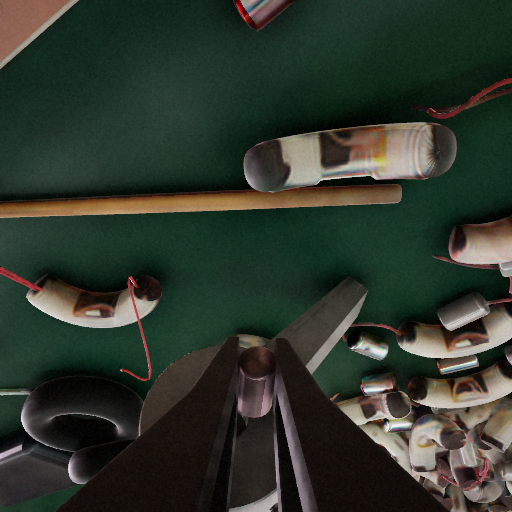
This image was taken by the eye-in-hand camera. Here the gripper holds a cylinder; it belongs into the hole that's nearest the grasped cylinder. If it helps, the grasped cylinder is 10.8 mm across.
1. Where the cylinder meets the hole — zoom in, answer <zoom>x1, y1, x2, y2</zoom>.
<zoom>160, 290, 330, 460</zoom>
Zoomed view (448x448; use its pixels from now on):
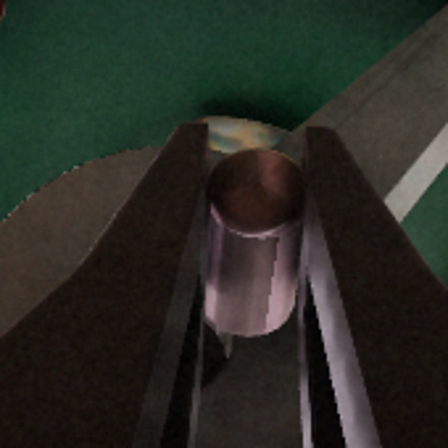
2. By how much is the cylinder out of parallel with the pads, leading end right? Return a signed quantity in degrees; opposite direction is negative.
-3
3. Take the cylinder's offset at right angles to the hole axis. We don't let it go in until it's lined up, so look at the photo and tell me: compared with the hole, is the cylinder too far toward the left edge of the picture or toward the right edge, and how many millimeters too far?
Toward the right edge, 9 mm
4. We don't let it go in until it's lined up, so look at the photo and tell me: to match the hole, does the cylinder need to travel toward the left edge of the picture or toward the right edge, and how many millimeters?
Toward the left edge, 9 mm
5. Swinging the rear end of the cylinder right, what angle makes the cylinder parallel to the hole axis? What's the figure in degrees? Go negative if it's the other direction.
0
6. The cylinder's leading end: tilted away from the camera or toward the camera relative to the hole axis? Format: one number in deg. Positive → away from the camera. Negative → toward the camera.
-10
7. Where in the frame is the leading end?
x=246, y=295
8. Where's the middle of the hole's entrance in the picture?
x=168, y=332
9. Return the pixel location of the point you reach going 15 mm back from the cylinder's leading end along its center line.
x=257, y=208
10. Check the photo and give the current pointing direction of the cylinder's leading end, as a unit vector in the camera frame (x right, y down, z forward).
[-0.08, 0.81, 0.58]
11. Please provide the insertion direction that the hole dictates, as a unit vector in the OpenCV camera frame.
[-0.07, 0.70, 0.71]
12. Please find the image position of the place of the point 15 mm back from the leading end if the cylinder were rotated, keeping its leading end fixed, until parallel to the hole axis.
x=255, y=230
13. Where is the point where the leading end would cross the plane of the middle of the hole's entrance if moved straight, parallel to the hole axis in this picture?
x=239, y=342
